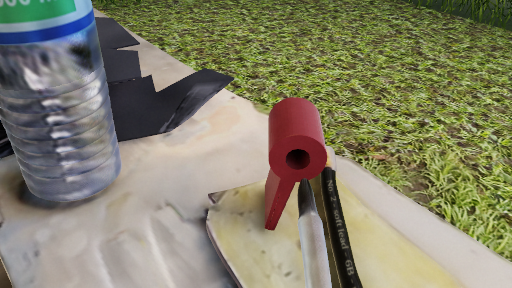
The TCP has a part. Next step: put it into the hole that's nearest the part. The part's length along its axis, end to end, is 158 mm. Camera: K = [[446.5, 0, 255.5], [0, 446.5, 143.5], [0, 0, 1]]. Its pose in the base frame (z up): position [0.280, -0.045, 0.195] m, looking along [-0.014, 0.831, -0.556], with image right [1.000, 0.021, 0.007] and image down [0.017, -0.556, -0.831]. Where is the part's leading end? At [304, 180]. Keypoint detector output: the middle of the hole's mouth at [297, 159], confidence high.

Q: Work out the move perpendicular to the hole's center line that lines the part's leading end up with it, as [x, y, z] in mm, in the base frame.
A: [-1.8, 0.0, -2.0]
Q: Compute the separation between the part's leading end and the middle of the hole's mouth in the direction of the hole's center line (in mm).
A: 18.6
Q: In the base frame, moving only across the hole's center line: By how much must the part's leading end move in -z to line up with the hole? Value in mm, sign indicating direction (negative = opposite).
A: 2.0
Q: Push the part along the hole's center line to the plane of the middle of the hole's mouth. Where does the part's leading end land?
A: [301, 156]
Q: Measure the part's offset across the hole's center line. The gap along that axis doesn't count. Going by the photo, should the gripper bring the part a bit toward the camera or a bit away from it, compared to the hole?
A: A bit away from the camera, 1.7 mm.
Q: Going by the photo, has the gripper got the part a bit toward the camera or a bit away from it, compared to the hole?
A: A bit toward the camera, 1.7 mm.
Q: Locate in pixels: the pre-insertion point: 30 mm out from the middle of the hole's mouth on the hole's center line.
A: [301, 200]
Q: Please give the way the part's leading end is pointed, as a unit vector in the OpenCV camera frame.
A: [-0.01, -0.68, 0.73]
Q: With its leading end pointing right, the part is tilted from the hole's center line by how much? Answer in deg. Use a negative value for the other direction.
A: 0
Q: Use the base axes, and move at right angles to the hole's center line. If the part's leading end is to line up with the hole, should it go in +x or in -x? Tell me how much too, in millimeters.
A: 1.8 mm -x
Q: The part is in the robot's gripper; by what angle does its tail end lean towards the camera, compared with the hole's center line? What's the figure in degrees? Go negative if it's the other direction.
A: -9
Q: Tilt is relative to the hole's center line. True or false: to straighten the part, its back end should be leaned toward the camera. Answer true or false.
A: true
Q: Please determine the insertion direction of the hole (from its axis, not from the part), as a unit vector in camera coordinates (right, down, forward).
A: [0.02, -0.56, 0.83]
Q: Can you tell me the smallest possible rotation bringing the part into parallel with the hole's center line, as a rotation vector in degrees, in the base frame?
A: [-9, 0, -2]
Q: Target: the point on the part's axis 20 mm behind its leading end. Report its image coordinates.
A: [308, 215]
